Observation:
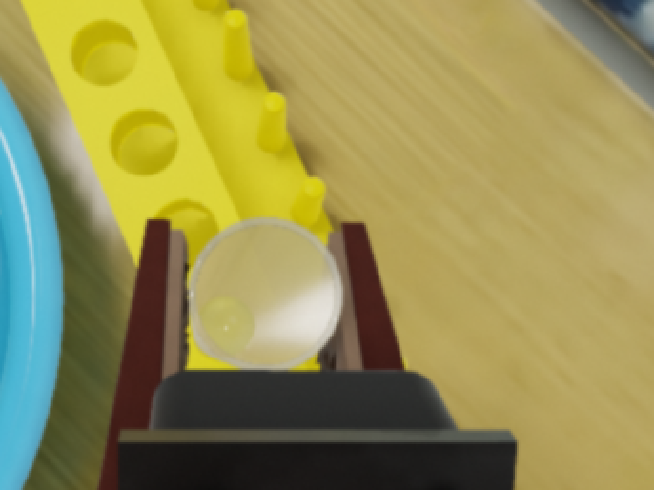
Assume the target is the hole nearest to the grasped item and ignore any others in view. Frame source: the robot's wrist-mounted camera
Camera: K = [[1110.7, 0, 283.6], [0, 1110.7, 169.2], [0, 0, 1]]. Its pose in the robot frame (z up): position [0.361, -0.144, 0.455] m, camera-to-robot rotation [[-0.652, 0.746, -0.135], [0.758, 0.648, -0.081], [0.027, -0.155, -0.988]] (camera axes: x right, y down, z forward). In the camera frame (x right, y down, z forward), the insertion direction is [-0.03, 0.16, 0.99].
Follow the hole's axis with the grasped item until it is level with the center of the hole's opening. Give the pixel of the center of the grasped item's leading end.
[224, 327]

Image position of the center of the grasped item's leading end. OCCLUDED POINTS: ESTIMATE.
[224, 327]

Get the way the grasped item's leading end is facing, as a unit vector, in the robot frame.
[0.04, -0.04, -1.00]

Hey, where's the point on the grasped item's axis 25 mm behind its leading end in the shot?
[226, 325]

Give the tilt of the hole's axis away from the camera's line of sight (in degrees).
2

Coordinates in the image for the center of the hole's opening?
[225, 327]

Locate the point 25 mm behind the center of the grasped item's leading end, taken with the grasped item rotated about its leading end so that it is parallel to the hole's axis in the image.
[221, 325]

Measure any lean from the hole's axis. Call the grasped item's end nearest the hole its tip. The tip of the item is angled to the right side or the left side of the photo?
It is angled to the left side.

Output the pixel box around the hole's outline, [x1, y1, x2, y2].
[190, 291, 261, 362]

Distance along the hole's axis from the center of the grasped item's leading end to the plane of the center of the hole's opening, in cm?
Can't tell exactly when looking along the axis: about 0.00 to 3.30 cm. A look from the side would help.

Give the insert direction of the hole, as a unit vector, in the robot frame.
[0.00, 0.00, -1.00]

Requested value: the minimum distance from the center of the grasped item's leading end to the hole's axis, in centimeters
0.04
